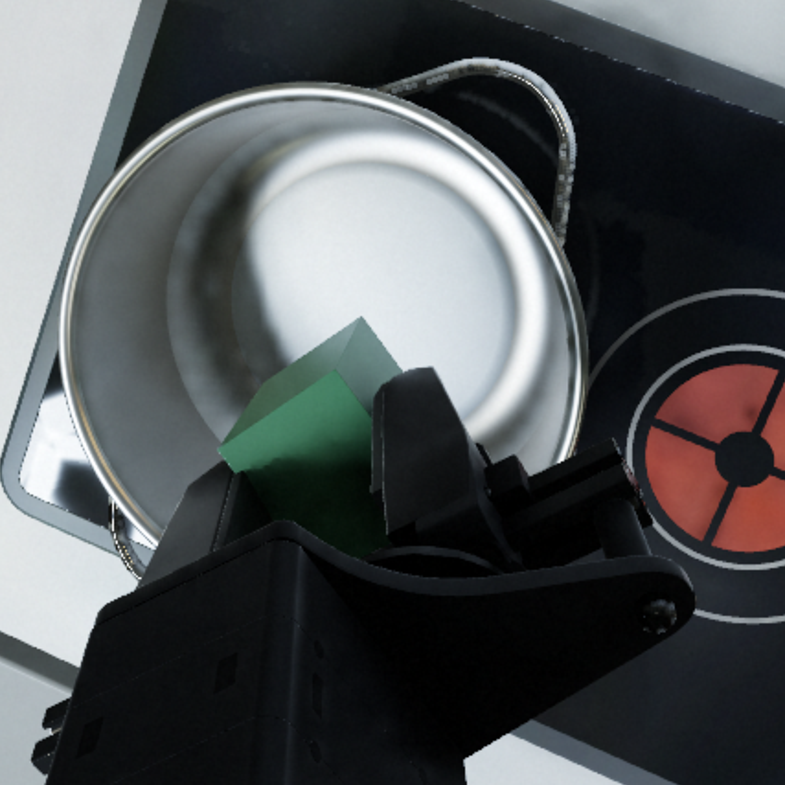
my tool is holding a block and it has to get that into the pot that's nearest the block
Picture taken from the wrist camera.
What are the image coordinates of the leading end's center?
(366,421)
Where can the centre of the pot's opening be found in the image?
(311,358)
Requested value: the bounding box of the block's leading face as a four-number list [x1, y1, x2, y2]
[263, 314, 468, 524]
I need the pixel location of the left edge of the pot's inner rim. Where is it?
(69,348)
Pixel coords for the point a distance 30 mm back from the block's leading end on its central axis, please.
(345,480)
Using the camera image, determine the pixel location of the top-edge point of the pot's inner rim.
(306,96)
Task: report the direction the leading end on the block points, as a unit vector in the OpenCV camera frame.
[0.02, -0.15, 0.99]
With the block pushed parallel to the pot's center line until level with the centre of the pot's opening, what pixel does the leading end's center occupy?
(375,409)
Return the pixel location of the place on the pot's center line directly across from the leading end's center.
(300,368)
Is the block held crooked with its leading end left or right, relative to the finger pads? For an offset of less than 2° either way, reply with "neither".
neither
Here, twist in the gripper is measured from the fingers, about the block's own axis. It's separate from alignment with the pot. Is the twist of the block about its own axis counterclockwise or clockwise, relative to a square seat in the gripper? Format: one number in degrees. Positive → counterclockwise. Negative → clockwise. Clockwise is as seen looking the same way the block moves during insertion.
8
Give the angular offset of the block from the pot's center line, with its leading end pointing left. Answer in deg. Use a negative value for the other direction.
7
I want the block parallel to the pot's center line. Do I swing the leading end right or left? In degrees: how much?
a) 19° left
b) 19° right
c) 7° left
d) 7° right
d
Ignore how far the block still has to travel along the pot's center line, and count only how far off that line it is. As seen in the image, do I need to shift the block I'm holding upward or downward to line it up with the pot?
upward
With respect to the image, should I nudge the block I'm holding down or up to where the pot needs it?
up
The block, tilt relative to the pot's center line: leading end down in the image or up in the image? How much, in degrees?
Up, 1°
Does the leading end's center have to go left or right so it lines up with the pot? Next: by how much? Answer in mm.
Left, 14 mm
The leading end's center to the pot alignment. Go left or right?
Left
